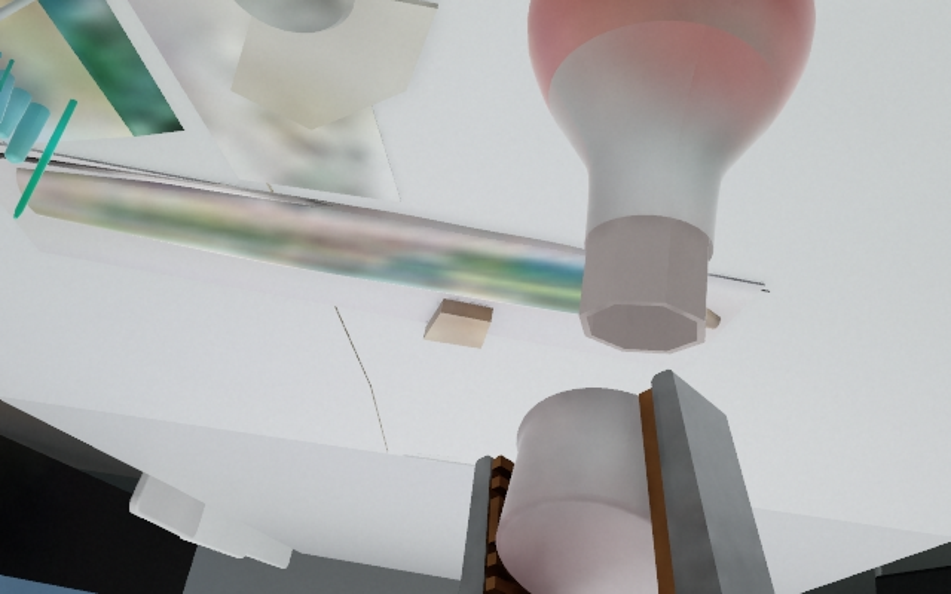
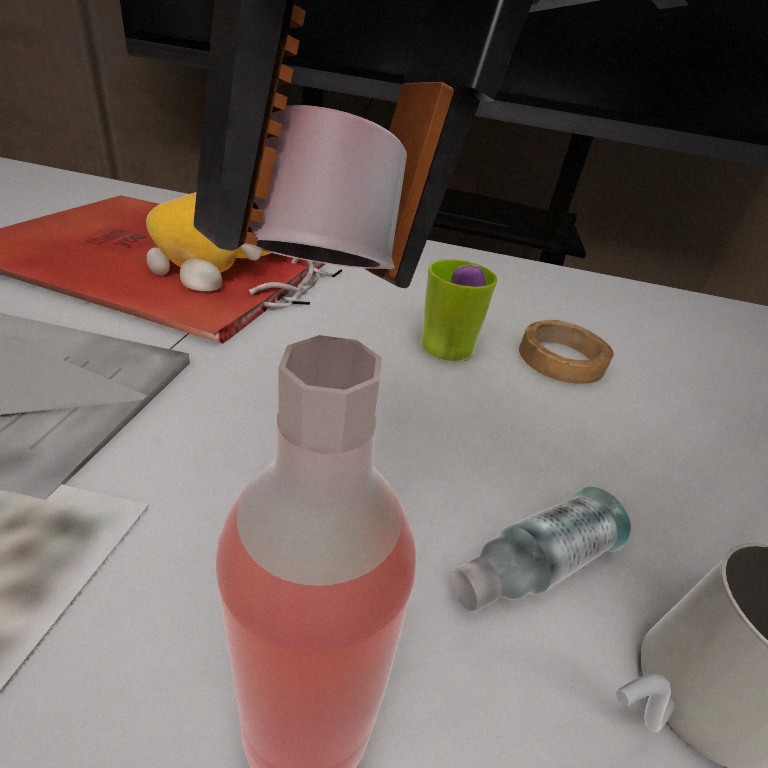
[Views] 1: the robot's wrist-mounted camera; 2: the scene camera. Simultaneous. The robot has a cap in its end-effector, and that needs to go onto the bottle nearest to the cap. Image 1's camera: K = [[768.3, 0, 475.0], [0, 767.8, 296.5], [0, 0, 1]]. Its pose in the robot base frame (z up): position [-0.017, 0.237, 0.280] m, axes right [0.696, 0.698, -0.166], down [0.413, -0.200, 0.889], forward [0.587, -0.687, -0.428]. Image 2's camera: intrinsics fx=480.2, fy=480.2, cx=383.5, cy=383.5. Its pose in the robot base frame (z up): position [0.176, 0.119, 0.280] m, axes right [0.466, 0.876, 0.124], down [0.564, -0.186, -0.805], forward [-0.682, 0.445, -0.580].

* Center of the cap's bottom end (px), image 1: [604, 455]
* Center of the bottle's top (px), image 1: [641, 328]
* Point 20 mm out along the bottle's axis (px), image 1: [633, 431]
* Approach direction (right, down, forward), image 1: [0.17, -0.89, 0.43]
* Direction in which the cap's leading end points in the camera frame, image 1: [0.24, -0.57, 0.79]
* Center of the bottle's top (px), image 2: [331, 362]
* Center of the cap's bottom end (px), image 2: [317, 254]
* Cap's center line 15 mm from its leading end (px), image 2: [327, 177]
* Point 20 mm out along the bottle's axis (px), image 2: [337, 281]
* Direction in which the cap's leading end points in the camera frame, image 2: [-0.16, 0.98, 0.13]
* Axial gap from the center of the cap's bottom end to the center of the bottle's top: 25.0 mm
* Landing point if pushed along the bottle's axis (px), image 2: [312, 358]
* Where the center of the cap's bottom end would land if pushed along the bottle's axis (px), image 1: [617, 326]
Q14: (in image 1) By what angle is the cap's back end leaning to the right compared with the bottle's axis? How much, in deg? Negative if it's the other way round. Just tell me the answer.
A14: -1
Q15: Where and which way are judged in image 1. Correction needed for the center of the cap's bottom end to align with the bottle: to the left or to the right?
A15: Right
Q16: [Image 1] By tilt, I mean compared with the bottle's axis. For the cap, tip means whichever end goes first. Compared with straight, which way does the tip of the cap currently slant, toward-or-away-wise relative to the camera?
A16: Away from the camera
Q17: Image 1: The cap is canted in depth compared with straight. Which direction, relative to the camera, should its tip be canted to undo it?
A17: Toward the camera
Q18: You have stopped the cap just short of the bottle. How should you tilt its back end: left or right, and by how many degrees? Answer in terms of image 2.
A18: Left, 5°
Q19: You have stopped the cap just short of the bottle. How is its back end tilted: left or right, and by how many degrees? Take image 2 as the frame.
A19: Right, 5°
